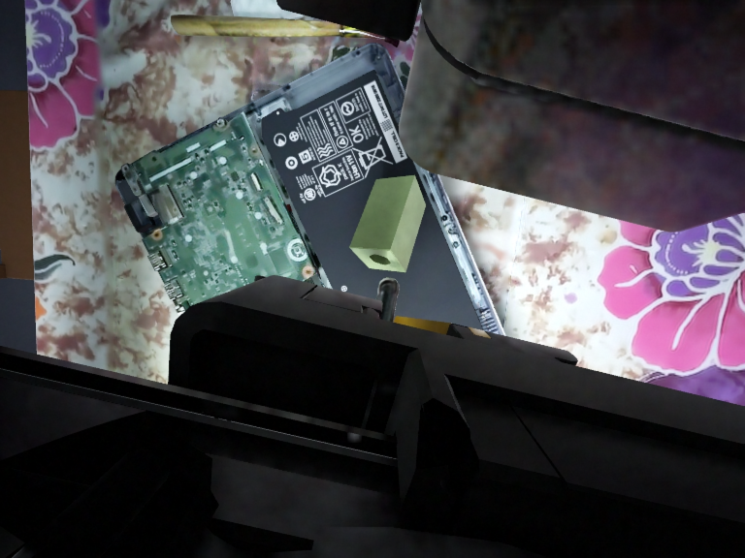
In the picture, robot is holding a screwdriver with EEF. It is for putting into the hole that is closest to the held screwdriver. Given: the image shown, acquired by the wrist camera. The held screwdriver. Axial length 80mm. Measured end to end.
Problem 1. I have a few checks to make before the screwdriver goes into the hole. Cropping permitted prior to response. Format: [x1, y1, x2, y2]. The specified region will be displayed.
[370, 240, 470, 340]
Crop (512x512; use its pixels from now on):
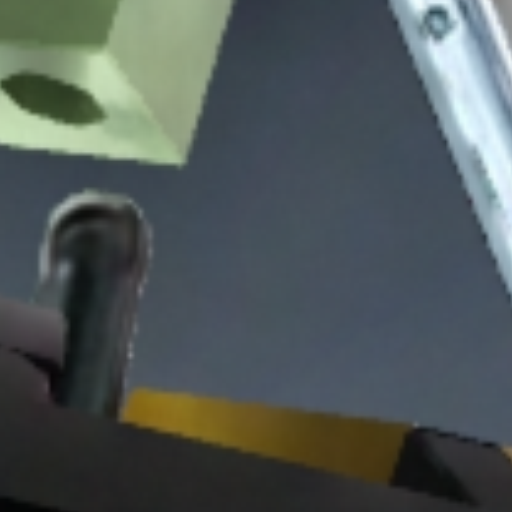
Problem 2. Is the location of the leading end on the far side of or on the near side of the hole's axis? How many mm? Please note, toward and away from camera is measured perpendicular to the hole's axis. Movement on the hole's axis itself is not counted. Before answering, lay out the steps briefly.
Leading end at (105, 204), hole at (52, 100)
Gap along the axis ≈ 9.6 mm
Pushed straight in, it lands at (133, 116)
Its miss has a component of 9.4 px to the near side
Scale that way ≈ 3.9 px/mm
Offset = 9.4 / 3.9 = 2.4 mm
Final answer: 2.4 mm to the near side
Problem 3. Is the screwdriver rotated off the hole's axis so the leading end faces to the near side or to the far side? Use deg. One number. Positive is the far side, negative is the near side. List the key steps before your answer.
If it were straight, the screwdriver would be seen about 71° from end-on
It's seen about 66° from end-on
Its tail end leans 71 - 66 = 5° to the near side, so its leading end points to the far side
Final answer: 5
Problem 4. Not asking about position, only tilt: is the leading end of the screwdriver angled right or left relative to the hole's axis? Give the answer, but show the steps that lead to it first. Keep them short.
Leading end at (105, 204)
10 mm back along its center line: (86, 301)
If it were straight, that would be at (75, 301)
The difference has a component of 10.2 px right
At about 10.67 px/mm, that's 10.2 / 10.67 = 1.0 mm
Its tail end leans asin(1.0 / 10) = 6° that way, so its leading end points left
Final answer: left
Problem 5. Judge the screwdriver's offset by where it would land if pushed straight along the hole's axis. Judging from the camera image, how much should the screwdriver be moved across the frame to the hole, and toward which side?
8.2 mm toward the left
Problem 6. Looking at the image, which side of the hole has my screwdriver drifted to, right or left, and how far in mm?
Right, 8.2 mm
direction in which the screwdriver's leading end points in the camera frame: [0.21, -0.89, 0.40]
